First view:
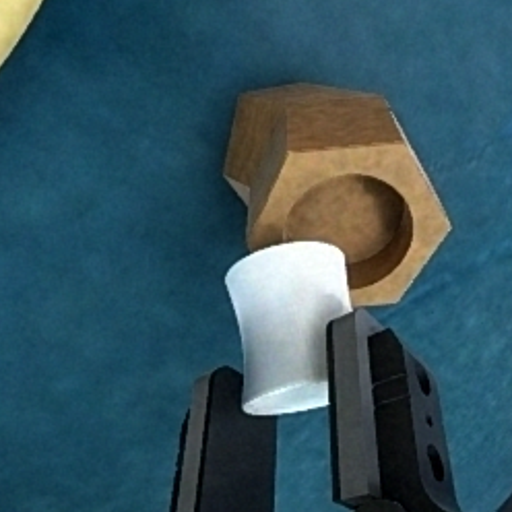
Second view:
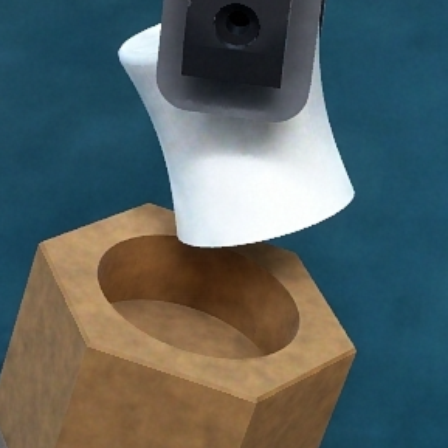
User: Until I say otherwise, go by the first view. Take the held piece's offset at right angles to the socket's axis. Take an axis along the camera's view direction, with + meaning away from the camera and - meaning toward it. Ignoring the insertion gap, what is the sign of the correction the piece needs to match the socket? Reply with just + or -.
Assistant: -
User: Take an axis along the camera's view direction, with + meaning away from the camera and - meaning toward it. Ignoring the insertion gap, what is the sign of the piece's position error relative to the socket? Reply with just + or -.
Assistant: +
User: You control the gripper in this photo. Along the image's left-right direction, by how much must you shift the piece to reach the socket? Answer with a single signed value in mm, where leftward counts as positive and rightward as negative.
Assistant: -16 mm
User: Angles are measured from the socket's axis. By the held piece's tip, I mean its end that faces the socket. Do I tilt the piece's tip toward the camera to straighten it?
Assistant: No.
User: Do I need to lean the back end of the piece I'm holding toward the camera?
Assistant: Yes.
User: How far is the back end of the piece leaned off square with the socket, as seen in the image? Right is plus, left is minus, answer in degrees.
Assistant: 7°
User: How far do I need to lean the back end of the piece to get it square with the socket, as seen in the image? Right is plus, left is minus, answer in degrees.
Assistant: -7°
